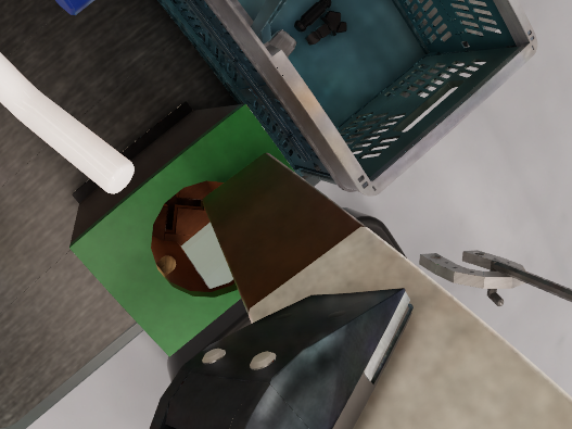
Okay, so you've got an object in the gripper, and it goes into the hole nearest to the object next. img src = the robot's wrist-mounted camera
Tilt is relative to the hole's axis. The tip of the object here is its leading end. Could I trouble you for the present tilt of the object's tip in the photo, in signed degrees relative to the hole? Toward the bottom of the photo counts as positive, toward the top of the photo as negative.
-6°
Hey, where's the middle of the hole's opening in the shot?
(210, 240)
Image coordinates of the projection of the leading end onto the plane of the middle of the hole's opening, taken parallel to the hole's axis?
(249, 201)
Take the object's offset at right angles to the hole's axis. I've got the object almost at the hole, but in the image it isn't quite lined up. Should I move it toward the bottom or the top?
bottom
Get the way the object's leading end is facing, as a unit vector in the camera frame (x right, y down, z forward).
[-0.15, -0.33, 0.93]
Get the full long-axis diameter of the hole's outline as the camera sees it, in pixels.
120 px
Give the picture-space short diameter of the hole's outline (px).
113 px
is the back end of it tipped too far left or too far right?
left
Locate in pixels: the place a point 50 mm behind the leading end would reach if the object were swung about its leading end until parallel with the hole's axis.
(286, 220)
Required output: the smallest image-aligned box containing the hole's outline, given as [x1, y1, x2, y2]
[150, 180, 267, 297]
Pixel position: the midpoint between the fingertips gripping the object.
(406, 371)
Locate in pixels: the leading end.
(255, 204)
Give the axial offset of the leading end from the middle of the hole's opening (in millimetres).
12.0 mm
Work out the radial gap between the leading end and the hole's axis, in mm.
30.9 mm
